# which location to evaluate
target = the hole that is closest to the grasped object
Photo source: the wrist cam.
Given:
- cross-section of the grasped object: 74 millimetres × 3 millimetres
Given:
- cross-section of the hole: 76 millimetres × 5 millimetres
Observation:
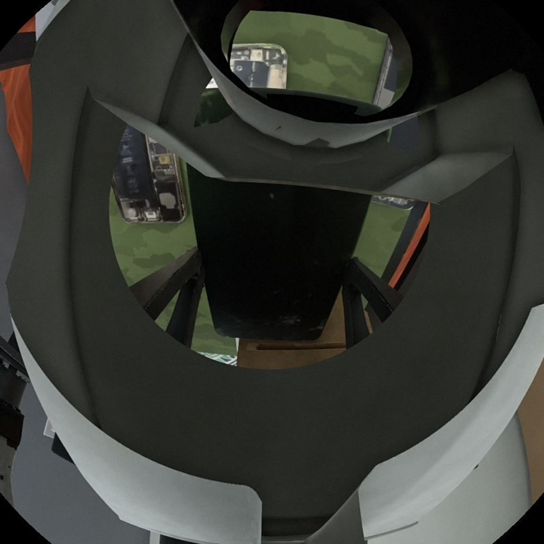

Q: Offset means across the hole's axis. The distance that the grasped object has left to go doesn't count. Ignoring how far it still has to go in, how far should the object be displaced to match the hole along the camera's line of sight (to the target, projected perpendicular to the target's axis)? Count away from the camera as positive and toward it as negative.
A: -2.6 mm

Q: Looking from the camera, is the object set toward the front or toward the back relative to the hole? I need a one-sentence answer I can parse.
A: It is set toward the back.

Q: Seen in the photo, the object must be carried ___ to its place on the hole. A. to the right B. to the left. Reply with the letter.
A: A

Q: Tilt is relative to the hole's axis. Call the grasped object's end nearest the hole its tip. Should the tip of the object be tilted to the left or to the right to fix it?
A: The tip should be tilted to the right.

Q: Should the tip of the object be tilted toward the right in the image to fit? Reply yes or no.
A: yes
